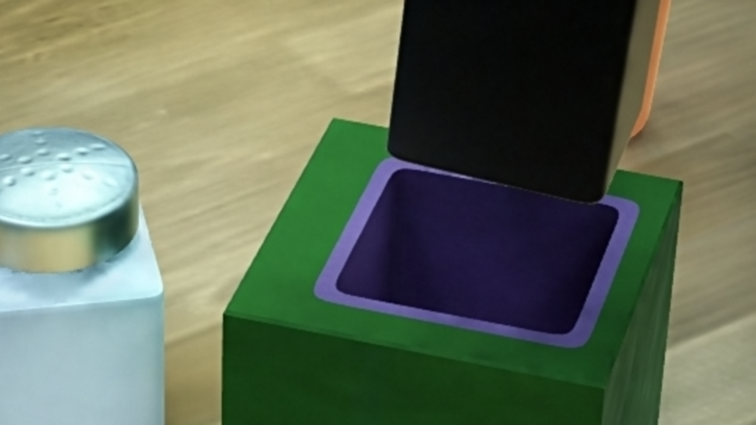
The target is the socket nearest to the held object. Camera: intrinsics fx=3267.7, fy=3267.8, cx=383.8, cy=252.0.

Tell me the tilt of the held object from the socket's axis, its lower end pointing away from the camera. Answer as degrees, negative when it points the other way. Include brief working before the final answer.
Lower end at (515, 133)
20 mm back along its center line: (531, 26)
If it were straight, that would be at (523, 26)
The difference has a component of 1.2 px farther from the camera
At about 3.21 px/mm, that's 1.2 / 3.21 = 0.4 mm
Its rear end leans asin(0.4 / 20) = 1° that way, so its lower end points closer to the camera
Answer: -1

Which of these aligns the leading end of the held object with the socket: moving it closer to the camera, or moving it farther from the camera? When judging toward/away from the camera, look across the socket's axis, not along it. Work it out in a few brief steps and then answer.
Lower end at (515, 133), socket at (480, 248)
Gap along the axis ≈ 27.7 mm
Pushed straight in, it lands at (506, 274)
Its miss has a component of 24.0 px closer to the camera
Scale that way ≈ 3.39 px/mm
Offset = 24.0 / 3.39 = 7.1 mm
Answer: farther

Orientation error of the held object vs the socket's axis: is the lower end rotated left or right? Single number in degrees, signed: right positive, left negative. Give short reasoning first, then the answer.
Lower end at (515, 133)
20 mm back along its center line: (531, 26)
If it were straight, that would be at (523, 26)
The difference has a component of 8.2 px right
At about 6.34 px/mm, that's 8.2 / 6.34 = 1.3 mm
Its rear end leans asin(1.3 / 20) = 4° that way, so its lower end points left
Answer: -4
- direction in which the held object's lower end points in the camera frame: [-0.10, 0.83, 0.55]
